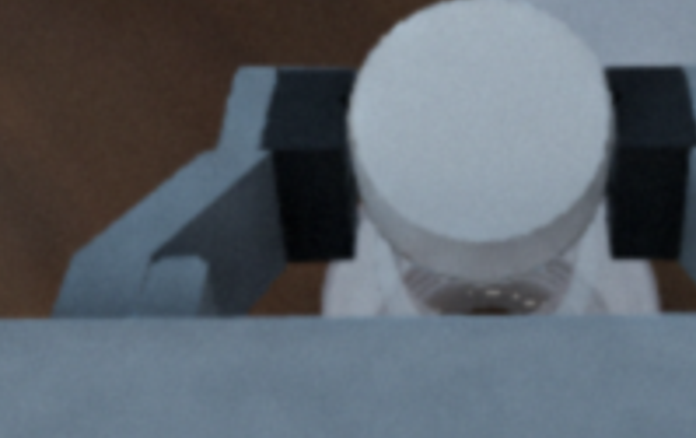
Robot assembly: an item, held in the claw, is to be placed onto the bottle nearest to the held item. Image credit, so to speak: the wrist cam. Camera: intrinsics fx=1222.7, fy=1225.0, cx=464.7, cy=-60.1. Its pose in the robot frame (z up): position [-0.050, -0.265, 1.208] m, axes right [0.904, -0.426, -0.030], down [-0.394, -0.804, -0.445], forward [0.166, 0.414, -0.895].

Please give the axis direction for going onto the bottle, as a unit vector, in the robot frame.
[0.00, 0.00, -1.00]
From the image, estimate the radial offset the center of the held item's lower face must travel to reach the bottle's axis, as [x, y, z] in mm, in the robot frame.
[-1.8, -4.0, 0.0]
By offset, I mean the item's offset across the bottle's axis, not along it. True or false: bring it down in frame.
True
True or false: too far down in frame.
False
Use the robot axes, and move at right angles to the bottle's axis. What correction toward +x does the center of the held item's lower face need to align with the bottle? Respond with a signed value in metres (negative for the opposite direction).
-0.0018
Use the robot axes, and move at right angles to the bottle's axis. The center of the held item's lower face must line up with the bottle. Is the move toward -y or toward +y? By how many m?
0.0040 m -y
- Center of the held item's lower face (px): (481, 161)
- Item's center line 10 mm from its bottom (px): (481, 136)
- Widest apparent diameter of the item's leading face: 247 px
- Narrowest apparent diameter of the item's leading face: 239 px
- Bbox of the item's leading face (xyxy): [357, 46, 605, 288]
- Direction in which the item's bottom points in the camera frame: [0.01, 0.46, 0.89]
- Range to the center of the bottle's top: 18.4 cm
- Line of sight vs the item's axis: 17 deg
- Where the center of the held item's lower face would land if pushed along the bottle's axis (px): (485, 219)
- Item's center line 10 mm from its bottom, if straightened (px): (479, 137)
